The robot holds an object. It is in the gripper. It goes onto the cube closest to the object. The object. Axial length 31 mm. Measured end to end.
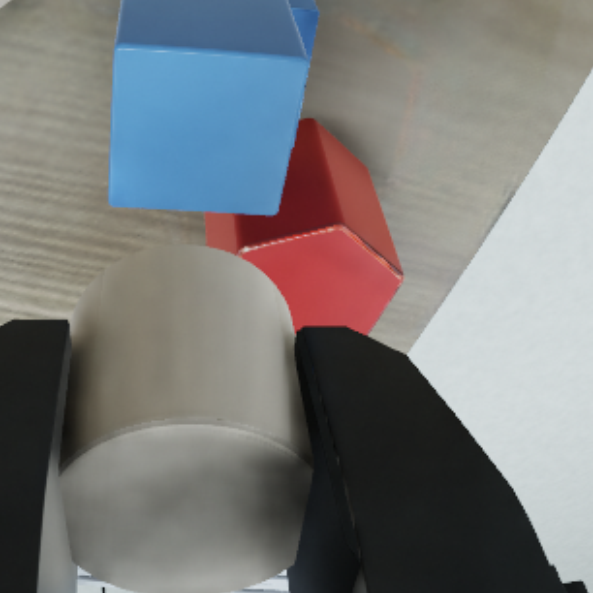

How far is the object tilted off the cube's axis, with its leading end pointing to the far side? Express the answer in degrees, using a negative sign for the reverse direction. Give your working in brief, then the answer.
Leading end at (181, 337)
30 mm back along its center line: (187, 519)
If it were straight, that would be at (188, 546)
The difference has a component of 23.6 px to the near side
At about 4.3 px/mm, that's 23.6 / 4.3 = 5.5 mm
Its tail end leans asin(5.5 / 30) = 11° that way, so its leading end points to the far side
Answer: 11

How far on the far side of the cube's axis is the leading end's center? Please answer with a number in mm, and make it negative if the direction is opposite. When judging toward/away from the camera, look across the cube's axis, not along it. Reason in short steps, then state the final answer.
Leading end at (181, 337), cube at (202, 137)
Gap along the axis ≈ 26.9 mm
Pushed straight on, it lands at (178, 209)
Its miss has a component of 70.3 px to the far side
Scale that way ≈ 5.35 px/mm
Offset = 70.3 / 5.35 = 13.1 mm
Answer: 13.1

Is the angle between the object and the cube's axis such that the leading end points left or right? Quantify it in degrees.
0°

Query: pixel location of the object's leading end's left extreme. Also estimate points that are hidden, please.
(71, 342)

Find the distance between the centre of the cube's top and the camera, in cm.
11.0 cm

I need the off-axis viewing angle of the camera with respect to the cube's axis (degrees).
33°

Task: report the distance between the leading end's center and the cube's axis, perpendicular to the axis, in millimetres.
13.8 mm
